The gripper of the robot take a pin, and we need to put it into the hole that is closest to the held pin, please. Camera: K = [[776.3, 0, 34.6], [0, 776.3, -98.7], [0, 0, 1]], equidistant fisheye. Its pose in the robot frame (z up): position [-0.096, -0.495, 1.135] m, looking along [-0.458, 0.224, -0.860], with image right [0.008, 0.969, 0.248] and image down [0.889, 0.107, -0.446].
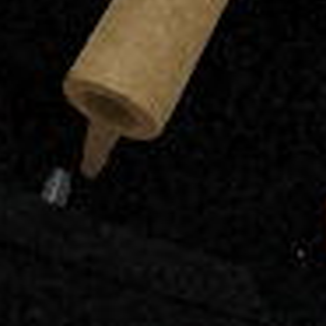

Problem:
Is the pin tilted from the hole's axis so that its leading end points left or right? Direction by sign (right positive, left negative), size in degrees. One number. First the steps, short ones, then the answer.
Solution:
Leading end at (62, 171)
10 mm back along its center line: (50, 208)
If it were straight, that would be at (41, 204)
The difference has a component of 8.8 px right
At about 4.1 px/mm, that's 8.8 / 4.1 = 2.1 mm
Its tail end leans asin(2.1 / 10) = 12° that way, so its leading end points left
=> -12
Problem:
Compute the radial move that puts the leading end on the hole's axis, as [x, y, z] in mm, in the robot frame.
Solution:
[0.8, 1.2, 6.6]
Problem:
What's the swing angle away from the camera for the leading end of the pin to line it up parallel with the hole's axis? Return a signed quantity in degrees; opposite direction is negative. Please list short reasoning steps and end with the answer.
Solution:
If it were straight, the pin would be seen about 75° from end-on
It's seen about 73° from end-on
Its tail end leans 75 - 73 = 2° toward the camera, so its leading end points away from the camera
=> -2
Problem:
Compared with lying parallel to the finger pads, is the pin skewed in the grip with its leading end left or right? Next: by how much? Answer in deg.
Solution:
Can't tell exactly from this view: somewhere between 28° left and 8° right. I'd look again from closer, or from another side.
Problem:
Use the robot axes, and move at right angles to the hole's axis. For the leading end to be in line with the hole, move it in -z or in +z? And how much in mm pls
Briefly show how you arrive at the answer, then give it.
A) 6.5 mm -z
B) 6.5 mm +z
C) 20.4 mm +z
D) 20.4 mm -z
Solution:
Move right ≈ 2.6 mm, along [0.52, 0.84, 0.18]
Move away from the camera ≈ -6.2 mm, along [0.10, 0.16, -0.98]
z: 2.6 × 0.18 + -6.2 × -0.98 = 6.5 mm
=> B
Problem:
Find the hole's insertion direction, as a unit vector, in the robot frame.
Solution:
[-0.85, 0.52, 0.00]
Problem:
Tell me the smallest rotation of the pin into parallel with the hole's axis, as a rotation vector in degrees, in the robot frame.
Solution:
[2, 4, -12]
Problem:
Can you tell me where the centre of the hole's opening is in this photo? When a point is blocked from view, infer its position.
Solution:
(109, 110)
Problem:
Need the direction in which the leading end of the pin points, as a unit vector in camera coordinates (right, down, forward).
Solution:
[0.30, -0.76, 0.57]
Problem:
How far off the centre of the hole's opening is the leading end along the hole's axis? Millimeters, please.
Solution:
18.0 mm
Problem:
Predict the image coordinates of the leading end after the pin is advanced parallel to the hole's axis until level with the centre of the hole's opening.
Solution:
(96, 112)
